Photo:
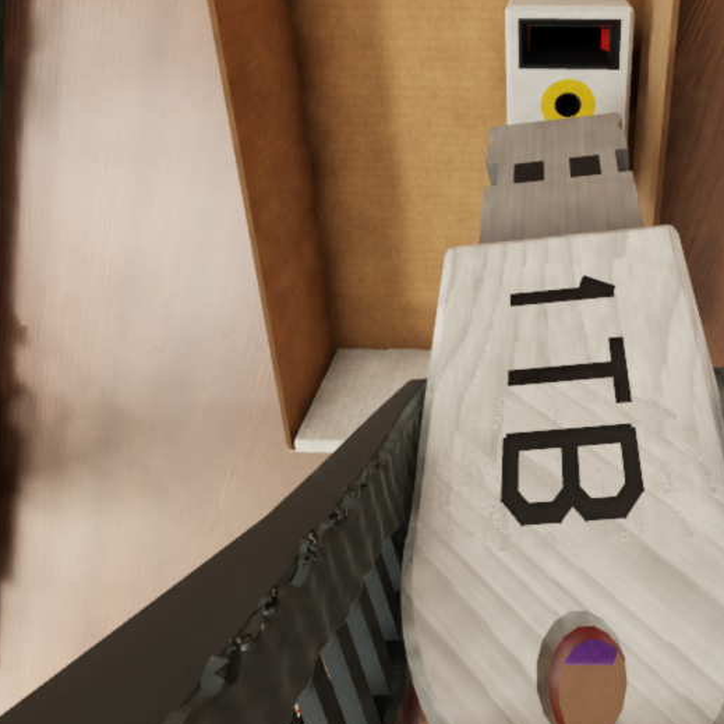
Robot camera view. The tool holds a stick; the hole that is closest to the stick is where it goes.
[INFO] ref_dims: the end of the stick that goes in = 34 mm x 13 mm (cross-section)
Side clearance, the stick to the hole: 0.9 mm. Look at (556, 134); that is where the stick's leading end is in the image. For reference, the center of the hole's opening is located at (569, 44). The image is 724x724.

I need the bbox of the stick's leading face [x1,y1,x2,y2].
[489, 109, 621, 157]
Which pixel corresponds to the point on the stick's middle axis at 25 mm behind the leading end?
(561, 211)
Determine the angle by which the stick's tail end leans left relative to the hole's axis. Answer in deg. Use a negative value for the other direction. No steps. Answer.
-0.8
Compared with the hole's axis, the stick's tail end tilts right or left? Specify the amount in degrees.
0.8 deg right
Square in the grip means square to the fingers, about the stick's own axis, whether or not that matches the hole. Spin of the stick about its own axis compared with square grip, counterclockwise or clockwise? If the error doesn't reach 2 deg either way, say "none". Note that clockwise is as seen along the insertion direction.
none
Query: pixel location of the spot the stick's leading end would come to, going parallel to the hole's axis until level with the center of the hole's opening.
(555, 44)
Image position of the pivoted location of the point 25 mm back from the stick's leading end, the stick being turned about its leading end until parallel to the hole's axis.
(557, 181)
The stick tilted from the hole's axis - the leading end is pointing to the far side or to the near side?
near side
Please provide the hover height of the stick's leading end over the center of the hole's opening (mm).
91
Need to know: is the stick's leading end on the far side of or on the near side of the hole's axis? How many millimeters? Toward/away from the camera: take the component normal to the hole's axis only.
1 mm to the near side
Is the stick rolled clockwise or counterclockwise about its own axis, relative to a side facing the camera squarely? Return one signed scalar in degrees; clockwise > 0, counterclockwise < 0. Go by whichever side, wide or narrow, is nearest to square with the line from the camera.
-4.3
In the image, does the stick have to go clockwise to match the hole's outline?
Yes.
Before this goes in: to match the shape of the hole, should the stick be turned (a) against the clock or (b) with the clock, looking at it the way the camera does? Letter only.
b
